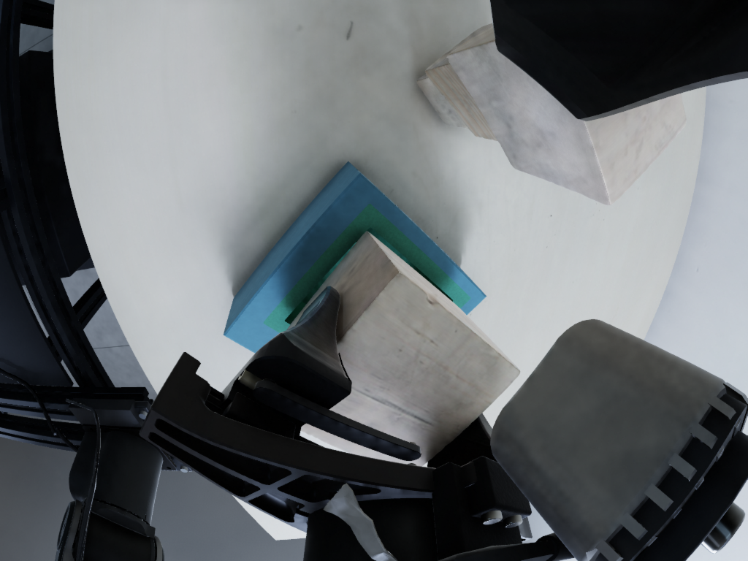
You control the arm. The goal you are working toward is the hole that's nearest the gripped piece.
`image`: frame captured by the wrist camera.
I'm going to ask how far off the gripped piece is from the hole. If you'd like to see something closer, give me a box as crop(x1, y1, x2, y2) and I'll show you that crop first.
crop(290, 130, 600, 440)
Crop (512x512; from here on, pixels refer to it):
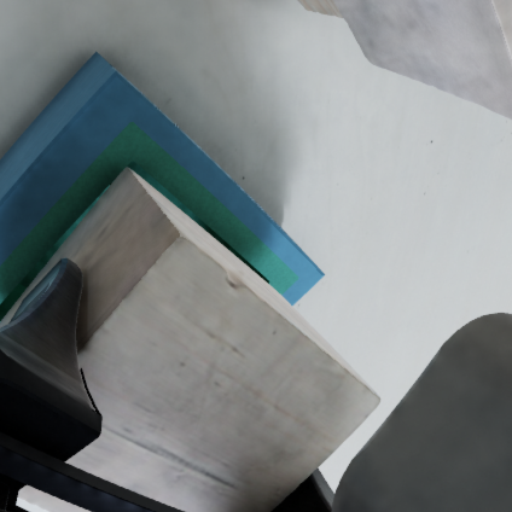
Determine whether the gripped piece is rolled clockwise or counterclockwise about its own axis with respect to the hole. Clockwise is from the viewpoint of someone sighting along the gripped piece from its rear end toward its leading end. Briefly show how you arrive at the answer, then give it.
Across its leading end, its midline runs from (76,383) to (208,232)
Matched to the hole, that would run from (73,381) to (211,235)
So it's rolled about 2° counterclockwise
Answer: counterclockwise
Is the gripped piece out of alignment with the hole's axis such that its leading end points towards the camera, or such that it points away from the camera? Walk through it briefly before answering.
Leading end at (140,311)
50 mm back along its center line: (168,383)
If it were straight, that would be at (174,404)
The difference has a component of 20.4 px towards the camera
At about 2.27 px/mm, that's 20.4 / 2.27 = 9.0 mm
Its rear end leans asin(9.0 / 50) = 10° that way, so its leading end points away from the camera
Answer: away
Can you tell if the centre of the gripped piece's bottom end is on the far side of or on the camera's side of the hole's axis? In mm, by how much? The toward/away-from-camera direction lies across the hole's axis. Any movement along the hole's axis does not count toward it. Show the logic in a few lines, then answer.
Leading end at (140,311), hole at (136,298)
Gap along the axis ≈ 10.0 mm
Pushed straight in, it lands at (134,297)
Its miss has a component of 2.2 px towards the camera
Scale that way ≈ 2.07 px/mm
Offset = 2.2 / 2.07 = 1.1 mm
Answer: camera's side, 1.1 mm
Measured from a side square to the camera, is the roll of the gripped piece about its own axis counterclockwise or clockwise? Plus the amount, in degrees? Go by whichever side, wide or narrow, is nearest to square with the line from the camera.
counterclockwise, 30°
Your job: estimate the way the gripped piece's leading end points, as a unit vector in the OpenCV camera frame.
[-0.16, -0.32, 0.93]
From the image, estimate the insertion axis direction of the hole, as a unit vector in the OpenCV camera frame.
[-0.21, -0.47, 0.86]
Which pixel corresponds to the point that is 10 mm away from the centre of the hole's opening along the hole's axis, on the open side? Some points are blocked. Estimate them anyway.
(141,313)
